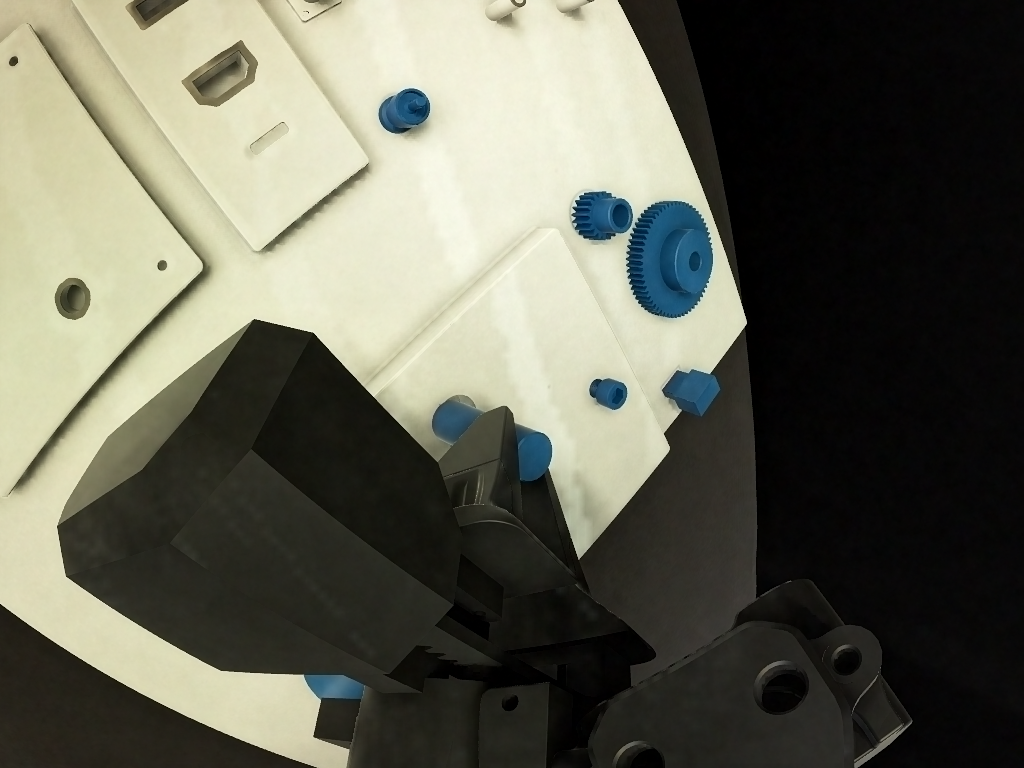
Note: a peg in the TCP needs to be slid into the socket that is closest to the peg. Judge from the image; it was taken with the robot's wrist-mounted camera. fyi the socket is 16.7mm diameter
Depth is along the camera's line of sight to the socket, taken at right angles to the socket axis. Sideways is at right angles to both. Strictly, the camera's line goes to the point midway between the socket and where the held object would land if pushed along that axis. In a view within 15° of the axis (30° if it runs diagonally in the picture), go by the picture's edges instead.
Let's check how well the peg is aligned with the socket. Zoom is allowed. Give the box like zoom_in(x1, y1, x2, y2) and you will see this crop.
zoom_in(400, 360, 580, 540)
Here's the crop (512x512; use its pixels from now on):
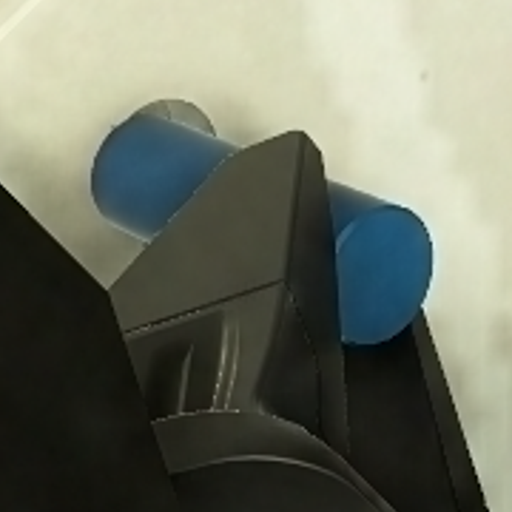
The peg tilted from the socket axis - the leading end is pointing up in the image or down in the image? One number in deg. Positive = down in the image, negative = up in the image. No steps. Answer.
5.0
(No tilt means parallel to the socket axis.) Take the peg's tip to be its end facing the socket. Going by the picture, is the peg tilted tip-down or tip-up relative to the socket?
tip-down
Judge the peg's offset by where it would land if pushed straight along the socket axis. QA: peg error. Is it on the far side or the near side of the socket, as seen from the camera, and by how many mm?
Near side, 4.9 mm
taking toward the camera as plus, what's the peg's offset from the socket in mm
+4.9 mm
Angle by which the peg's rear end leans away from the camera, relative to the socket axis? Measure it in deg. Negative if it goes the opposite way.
1.4
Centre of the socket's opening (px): [164, 158]
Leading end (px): [141, 172]
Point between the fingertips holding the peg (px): [303, 196]
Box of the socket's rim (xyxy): [109, 100, 216, 217]
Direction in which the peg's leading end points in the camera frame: [-0.62, -0.18, 0.77]
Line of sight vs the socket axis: 33.7°
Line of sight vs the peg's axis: 34.8°
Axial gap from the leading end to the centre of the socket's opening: 4.5 mm
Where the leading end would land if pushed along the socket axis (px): [126, 162]
